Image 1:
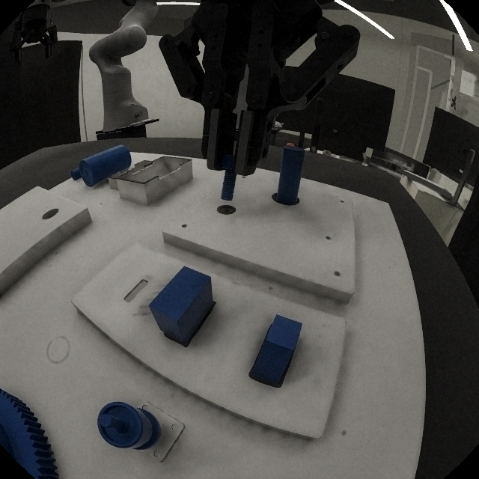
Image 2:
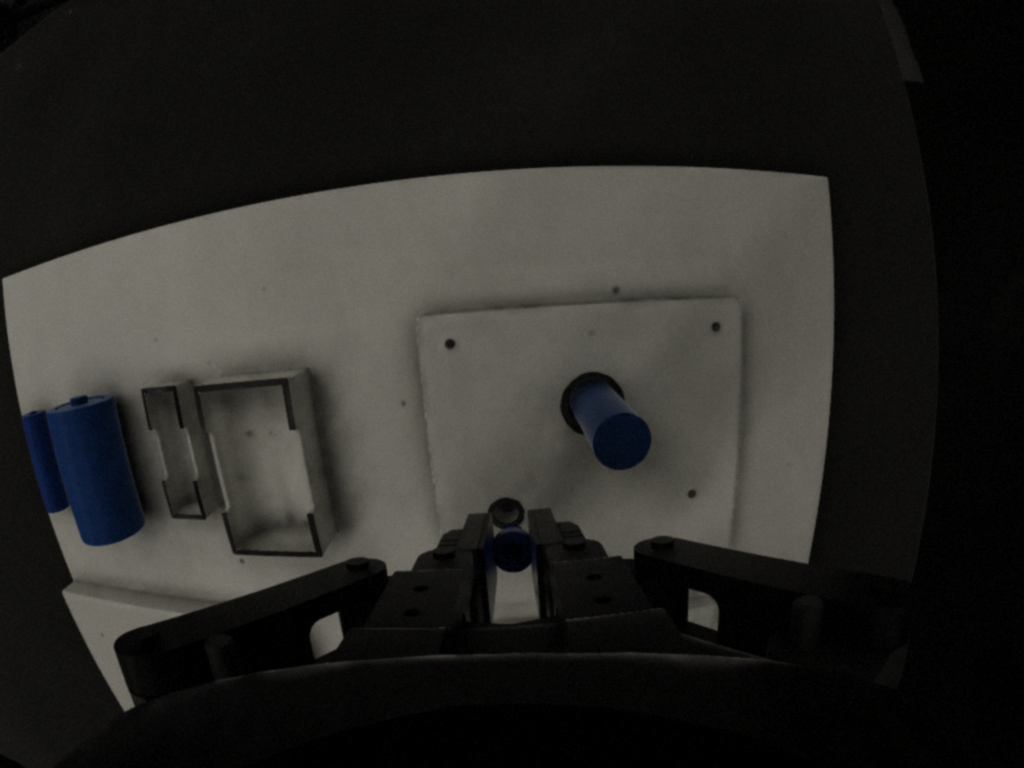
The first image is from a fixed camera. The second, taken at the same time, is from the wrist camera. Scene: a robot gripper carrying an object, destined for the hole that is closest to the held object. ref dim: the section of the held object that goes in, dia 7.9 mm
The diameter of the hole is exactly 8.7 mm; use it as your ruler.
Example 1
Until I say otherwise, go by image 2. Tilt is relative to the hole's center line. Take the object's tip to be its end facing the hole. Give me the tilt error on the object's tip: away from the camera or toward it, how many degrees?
Away from the camera, 18°
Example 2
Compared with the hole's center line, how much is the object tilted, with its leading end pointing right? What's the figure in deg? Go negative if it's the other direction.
+1
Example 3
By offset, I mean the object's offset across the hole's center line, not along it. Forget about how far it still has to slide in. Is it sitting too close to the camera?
No
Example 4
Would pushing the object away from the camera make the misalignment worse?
Yes
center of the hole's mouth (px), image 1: (226, 209)
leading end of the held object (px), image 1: (226, 199)
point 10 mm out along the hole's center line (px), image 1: (226, 196)
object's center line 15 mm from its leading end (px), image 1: (230, 176)
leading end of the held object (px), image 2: (512, 535)
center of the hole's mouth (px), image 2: (506, 513)
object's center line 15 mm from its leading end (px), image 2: (512, 543)
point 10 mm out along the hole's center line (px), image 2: (506, 526)
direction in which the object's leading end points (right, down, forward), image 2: [0.00, 0.12, 0.99]
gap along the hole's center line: 9.8 mm
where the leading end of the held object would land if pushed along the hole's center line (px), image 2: (512, 522)
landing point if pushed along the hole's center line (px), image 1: (226, 212)
